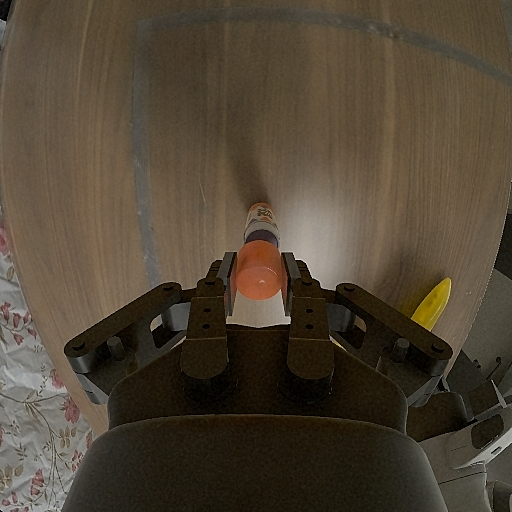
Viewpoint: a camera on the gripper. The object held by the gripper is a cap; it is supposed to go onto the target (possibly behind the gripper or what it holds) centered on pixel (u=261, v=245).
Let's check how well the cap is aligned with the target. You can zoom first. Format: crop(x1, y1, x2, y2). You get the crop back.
crop(200, 210, 300, 310)
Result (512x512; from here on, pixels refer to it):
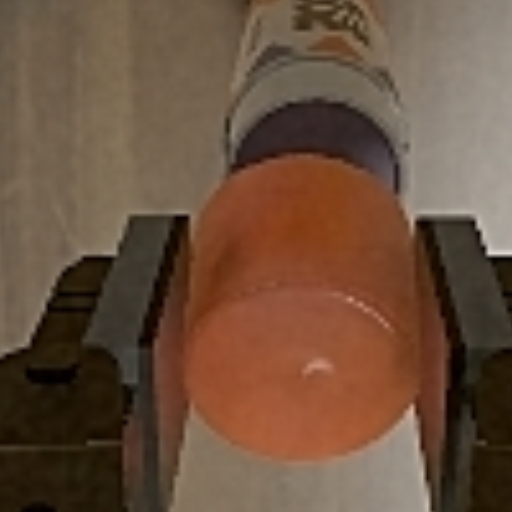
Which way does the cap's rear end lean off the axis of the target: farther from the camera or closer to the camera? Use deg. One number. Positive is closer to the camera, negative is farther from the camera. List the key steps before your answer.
If it were straight, the cap would be seen about 22° from end-on
It's seen about 34° from end-on
Its rear end leans 34 - 22 = 12° farther from the camera, so its leading end points closer to the camera
Final answer: -12
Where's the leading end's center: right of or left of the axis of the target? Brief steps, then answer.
Leading end at (303, 249), target at (315, 182)
Gap along the axis ≈ 16.5 mm
Pushed straight on, it lands at (304, 204)
Its miss has a component of 11.6 px left
Scale that way ≈ 7.47 px/mm
Offset = 11.6 / 7.47 = 1.6 mm
Final answer: Left
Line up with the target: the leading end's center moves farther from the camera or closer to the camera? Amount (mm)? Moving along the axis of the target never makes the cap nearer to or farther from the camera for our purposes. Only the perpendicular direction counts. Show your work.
Leading end at (303, 249), target at (315, 182)
Gap along the axis ≈ 16.5 mm
Pushed straight on, it lands at (304, 204)
Its miss has a component of 22.0 px farther from the camera
Scale that way ≈ 7.04 px/mm
Offset = 22.0 / 7.04 = 3.1 mm
Final answer: 3.1 mm closer
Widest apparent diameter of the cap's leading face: 220 px
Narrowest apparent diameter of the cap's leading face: 182 px
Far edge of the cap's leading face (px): (303, 337)
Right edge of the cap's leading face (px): (413, 250)
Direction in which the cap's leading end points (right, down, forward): [0.02, -0.55, 0.83]
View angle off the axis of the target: 19°
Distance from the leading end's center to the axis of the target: 3.5 mm
